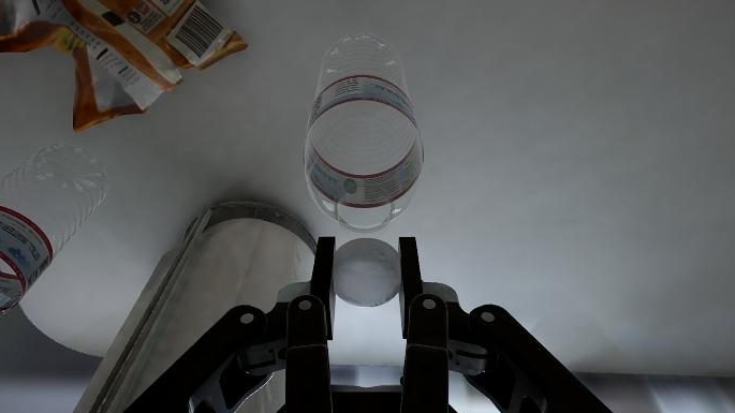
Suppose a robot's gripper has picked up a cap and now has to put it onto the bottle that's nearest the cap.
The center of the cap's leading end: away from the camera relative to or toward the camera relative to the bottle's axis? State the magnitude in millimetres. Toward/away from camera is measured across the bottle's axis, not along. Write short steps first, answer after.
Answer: Leading end at (366, 264), bottle at (363, 222)
Gap along the axis ≈ 20.2 mm
Pushed straight on, it lands at (367, 234)
Its miss has a component of 12.6 px away from the camera
Scale that way ≈ 1.84 px/mm
Offset = 12.6 / 1.84 = 6.8 mm
Final answer: away, 6.8 mm
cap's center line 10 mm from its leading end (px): (366, 281)
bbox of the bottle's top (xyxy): [338, 200, 389, 242]
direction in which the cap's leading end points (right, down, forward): [0.01, -0.57, 0.82]
